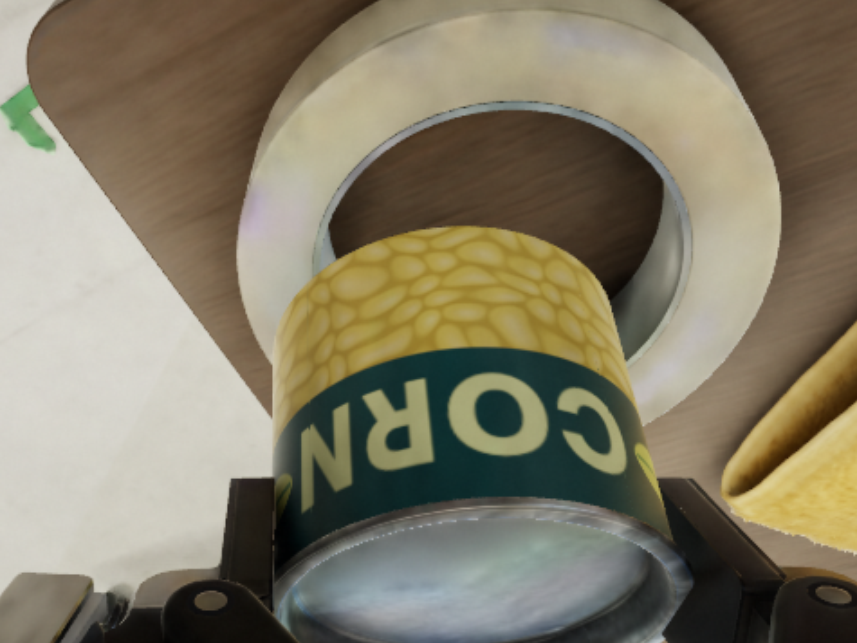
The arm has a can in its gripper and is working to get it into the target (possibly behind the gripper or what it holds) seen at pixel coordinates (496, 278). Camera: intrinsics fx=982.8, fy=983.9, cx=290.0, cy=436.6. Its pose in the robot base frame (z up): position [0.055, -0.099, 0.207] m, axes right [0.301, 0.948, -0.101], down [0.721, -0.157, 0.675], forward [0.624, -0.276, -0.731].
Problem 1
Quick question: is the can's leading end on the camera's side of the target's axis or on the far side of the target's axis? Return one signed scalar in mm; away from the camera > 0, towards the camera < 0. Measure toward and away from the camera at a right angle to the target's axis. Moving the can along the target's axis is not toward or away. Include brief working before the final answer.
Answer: Leading end at [439, 351], target at [496, 278]
Gap along the axis ≈ 31.9 mm
Pushed straight in, it lands at [438, 260]
Its miss has a component of 22.8 px towards the camera
Scale that way ≈ 3.95 px/mm
Offset = 22.8 / 3.95 = 5.8 mm
Answer: -5.8

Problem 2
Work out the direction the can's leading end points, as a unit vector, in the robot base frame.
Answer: [-0.21, -0.04, -0.98]

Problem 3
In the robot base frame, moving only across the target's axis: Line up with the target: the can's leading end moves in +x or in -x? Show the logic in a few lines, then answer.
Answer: Move right ≈ 12.0 mm, along [0.14, 0.99, 0.00]
Move away from the camera ≈ 5.8 mm, along [0.99, -0.14, 0.00]
x: 12.0 × 0.14 + 5.8 × 0.99 = 7.4 mm
Answer: +x

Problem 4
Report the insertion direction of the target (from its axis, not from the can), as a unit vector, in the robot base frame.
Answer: [0.00, 0.00, -1.00]

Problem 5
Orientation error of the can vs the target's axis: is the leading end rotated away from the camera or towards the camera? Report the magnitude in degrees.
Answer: 12° towards

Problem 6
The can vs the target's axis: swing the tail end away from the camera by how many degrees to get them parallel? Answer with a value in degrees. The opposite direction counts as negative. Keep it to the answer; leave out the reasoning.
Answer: -12

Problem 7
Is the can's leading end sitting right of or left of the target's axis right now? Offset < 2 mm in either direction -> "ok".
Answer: Left

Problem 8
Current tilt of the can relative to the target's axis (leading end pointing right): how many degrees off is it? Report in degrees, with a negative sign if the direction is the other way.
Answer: -4

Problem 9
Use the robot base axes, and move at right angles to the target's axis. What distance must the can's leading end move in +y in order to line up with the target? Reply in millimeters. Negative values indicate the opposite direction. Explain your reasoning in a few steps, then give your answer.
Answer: Move right ≈ 12.0 mm, along [0.14, 0.99, 0.00]
Move away from the camera ≈ 5.8 mm, along [0.99, -0.14, 0.00]
y: 12.0 × 0.99 + 5.8 × -0.14 = 11.1 mm
Answer: 11.1

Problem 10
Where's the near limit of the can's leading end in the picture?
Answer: [430, 225]

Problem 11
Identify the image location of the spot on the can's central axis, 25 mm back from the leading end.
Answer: [452, 459]

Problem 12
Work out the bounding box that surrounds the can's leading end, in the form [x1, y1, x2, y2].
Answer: [273, 223, 612, 449]

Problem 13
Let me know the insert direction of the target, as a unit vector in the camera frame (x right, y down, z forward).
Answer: [0.10, -0.67, 0.73]

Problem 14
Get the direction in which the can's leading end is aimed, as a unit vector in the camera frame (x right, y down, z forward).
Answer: [0.00, -0.80, 0.59]

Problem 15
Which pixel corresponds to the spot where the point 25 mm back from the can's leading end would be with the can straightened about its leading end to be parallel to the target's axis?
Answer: [441, 440]

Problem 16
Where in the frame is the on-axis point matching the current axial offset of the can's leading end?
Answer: [504, 371]
